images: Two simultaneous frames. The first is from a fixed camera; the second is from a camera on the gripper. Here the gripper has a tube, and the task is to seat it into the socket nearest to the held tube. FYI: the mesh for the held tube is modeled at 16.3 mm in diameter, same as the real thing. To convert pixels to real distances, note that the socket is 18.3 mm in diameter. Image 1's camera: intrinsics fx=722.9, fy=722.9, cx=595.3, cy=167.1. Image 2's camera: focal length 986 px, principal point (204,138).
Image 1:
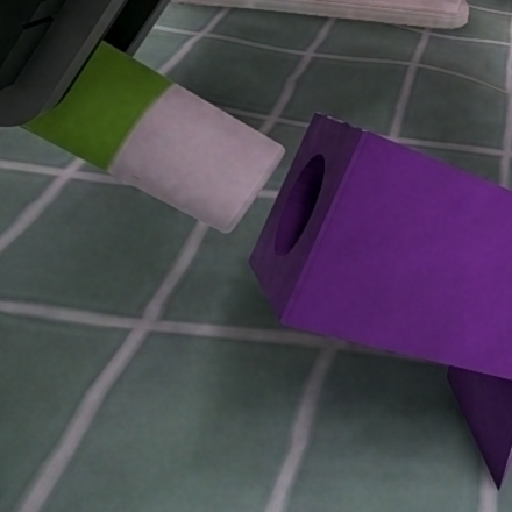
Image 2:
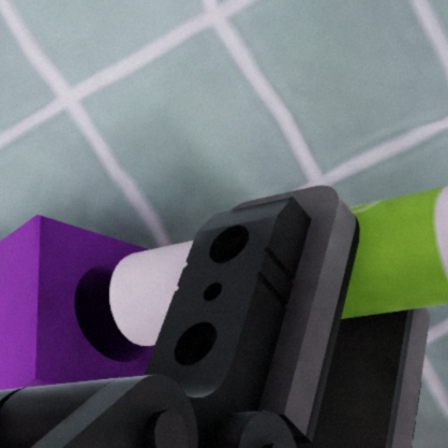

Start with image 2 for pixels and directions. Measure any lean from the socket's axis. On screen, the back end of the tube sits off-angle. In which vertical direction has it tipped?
Down

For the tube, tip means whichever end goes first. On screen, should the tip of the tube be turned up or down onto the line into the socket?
down

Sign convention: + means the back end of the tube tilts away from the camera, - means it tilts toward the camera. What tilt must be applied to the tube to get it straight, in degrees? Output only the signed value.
-3

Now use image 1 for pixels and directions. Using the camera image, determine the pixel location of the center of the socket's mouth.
(299,204)

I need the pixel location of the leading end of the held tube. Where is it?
(258,191)

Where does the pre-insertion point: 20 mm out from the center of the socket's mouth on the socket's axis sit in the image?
(170,161)

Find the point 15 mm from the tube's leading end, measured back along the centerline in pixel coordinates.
(167,141)

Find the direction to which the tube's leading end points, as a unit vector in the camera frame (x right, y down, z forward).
[0.76, 0.53, 0.37]

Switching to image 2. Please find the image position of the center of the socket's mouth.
(116,312)

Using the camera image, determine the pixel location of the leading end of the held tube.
(138,299)

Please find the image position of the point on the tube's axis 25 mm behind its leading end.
(252,279)

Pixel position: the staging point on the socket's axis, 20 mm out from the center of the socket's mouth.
(186,273)

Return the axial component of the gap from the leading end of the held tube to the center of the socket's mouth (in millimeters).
6.7

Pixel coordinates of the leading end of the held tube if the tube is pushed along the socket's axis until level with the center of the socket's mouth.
(116,312)

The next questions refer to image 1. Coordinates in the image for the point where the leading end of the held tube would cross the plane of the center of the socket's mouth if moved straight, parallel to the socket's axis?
(299,205)
